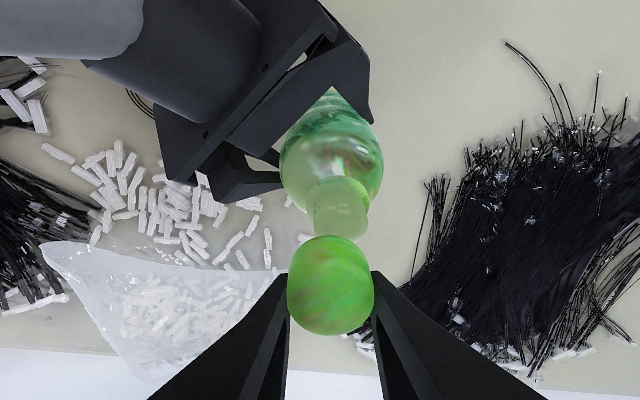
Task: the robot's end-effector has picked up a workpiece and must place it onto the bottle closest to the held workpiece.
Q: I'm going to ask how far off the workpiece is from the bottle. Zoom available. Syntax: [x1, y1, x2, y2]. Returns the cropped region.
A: [240, 180, 400, 340]
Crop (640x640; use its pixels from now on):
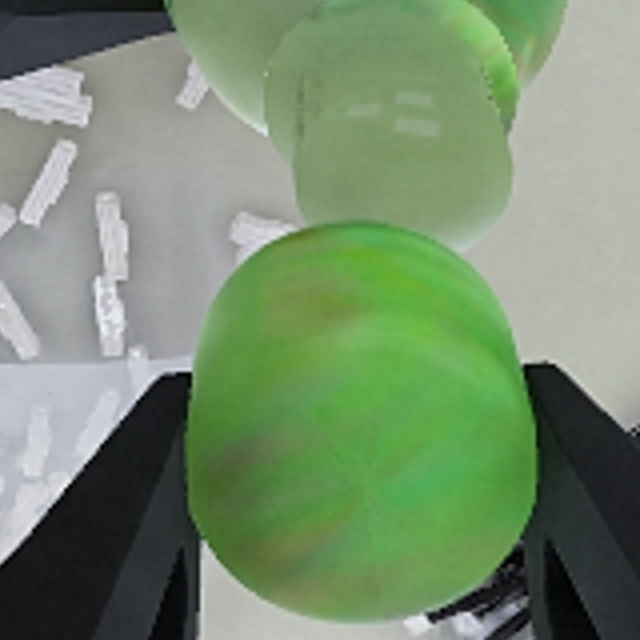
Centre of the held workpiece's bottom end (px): [354, 361]
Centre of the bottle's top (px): [404, 182]
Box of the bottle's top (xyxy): [294, 87, 513, 269]
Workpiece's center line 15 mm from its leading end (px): [360, 453]
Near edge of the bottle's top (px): [395, 87]
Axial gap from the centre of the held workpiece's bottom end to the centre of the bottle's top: 24 mm
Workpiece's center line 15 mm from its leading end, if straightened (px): [363, 483]
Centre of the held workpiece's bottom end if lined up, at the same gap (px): [426, 331]
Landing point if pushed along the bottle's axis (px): [343, 209]
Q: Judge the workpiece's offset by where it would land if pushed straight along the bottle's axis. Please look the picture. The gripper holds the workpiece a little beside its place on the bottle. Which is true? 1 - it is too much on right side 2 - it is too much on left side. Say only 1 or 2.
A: 2
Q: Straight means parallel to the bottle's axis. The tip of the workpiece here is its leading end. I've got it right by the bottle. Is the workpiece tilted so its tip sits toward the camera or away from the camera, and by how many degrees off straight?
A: Tip away from the camera, 13°
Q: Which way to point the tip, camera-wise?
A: Toward the camera.
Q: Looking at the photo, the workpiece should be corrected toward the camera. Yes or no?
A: Yes
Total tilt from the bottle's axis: 13 degrees
